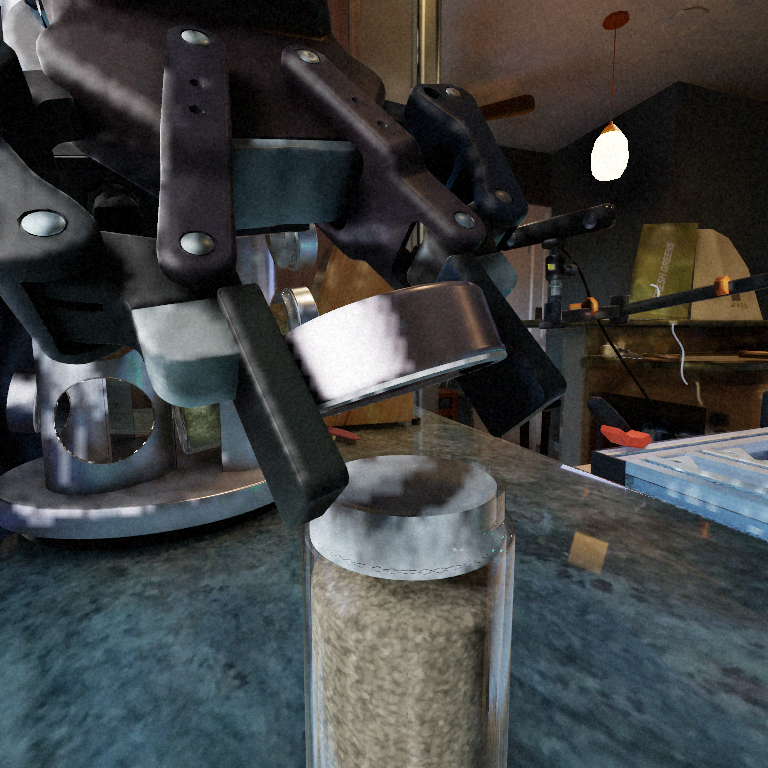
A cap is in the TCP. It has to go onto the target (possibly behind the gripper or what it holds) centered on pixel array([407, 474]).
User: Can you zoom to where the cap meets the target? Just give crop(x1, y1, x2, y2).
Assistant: crop(210, 240, 590, 620)
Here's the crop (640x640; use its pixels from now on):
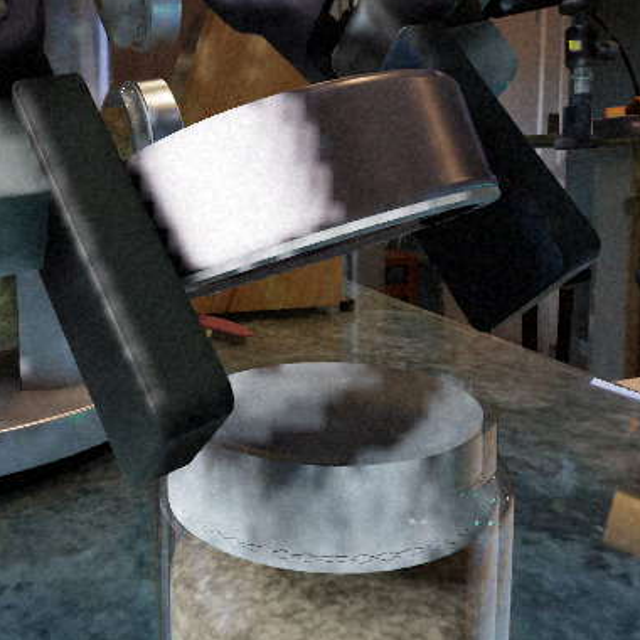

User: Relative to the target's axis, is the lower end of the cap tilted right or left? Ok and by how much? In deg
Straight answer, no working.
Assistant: Right, 17°

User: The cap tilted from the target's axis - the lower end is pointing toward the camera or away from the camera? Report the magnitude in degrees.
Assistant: Toward, 10°

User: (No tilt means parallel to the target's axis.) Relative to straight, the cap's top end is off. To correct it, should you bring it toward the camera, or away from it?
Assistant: toward

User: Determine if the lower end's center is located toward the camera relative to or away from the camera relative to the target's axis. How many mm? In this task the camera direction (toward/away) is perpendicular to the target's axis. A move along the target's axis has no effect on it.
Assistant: Toward, 2.1 mm

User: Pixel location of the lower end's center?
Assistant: [315, 257]

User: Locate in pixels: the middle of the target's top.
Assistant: [331, 394]

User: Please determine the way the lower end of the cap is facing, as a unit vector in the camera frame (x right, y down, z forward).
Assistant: [0.30, 0.95, -0.07]

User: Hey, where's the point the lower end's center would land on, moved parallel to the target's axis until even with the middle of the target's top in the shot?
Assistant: [316, 400]

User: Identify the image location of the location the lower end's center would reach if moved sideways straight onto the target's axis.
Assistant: [331, 255]

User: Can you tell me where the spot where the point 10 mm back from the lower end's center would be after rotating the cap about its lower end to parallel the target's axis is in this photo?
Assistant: [315, 172]
